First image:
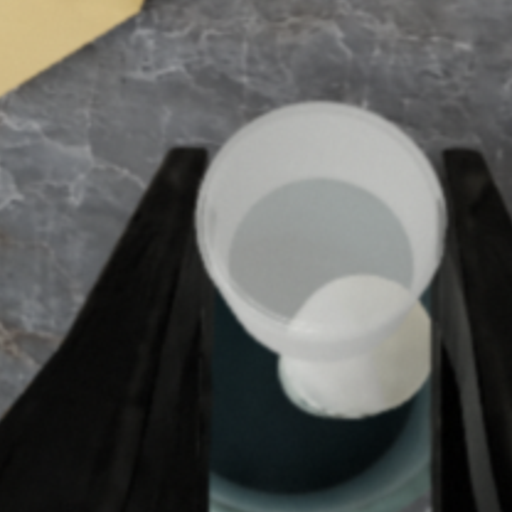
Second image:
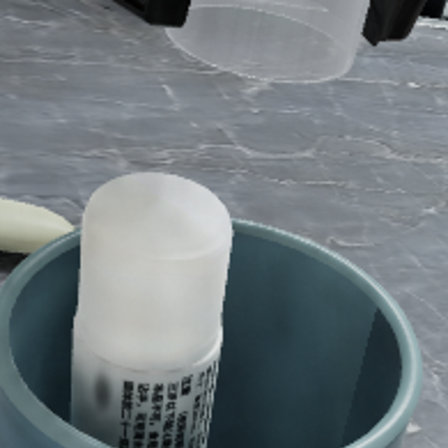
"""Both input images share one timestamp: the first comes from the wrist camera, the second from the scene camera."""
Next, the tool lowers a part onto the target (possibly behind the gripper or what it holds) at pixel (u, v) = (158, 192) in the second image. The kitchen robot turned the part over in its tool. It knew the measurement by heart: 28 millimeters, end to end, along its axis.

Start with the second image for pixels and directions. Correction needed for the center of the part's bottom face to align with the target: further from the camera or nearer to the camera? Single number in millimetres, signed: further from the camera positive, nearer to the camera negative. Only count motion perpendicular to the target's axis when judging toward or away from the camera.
4.6
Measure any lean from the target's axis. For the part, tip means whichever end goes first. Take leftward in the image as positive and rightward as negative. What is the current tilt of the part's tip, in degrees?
3.6°
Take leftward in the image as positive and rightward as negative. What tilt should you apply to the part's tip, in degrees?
-3.6°
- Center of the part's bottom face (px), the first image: (320, 265)
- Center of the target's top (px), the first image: (366, 350)
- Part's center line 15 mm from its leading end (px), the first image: (321, 241)
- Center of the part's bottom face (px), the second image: (259, 41)
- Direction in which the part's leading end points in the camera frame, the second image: [-0.17, 0.77, 0.62]
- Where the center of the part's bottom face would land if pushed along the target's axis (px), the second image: (233, 217)
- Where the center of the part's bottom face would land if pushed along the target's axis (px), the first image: (309, 295)
